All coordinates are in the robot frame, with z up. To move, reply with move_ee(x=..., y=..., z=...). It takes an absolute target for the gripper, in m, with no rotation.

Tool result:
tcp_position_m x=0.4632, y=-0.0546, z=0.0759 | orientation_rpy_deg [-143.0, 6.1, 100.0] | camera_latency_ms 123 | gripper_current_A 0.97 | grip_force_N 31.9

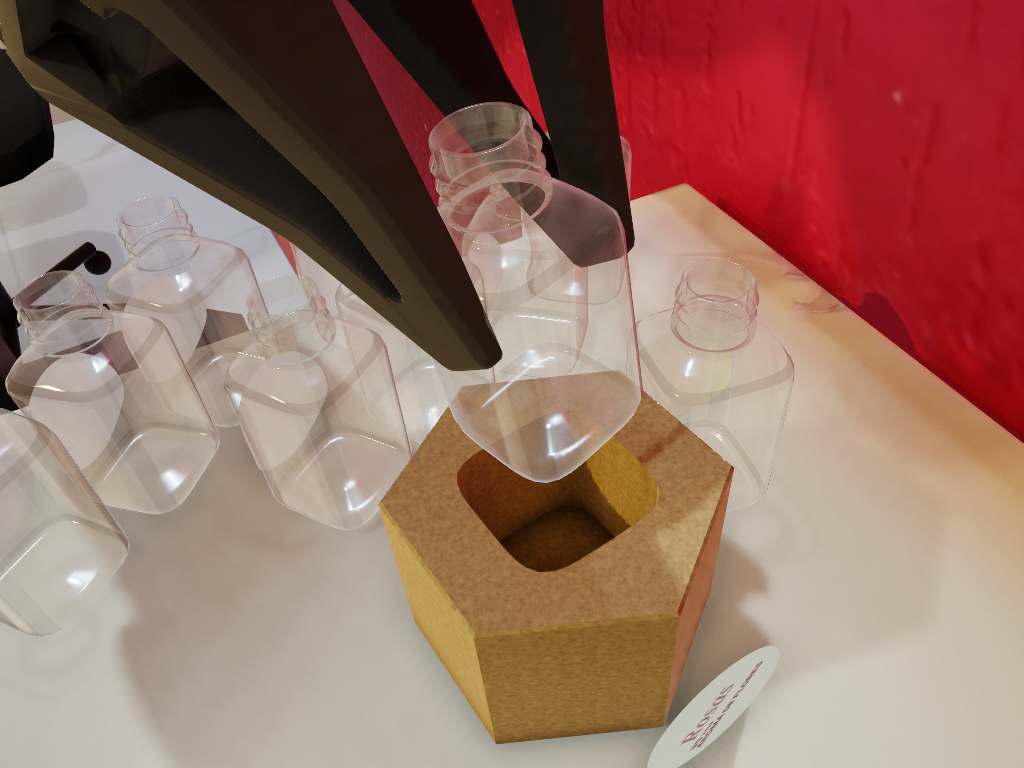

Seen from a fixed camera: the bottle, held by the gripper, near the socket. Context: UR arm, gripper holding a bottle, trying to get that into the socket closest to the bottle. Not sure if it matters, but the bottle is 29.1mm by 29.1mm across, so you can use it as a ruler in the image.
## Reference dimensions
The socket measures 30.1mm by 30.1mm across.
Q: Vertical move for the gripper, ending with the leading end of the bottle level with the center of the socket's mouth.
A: move_ee(x=0.4632, y=-0.0546, z=0.0713)
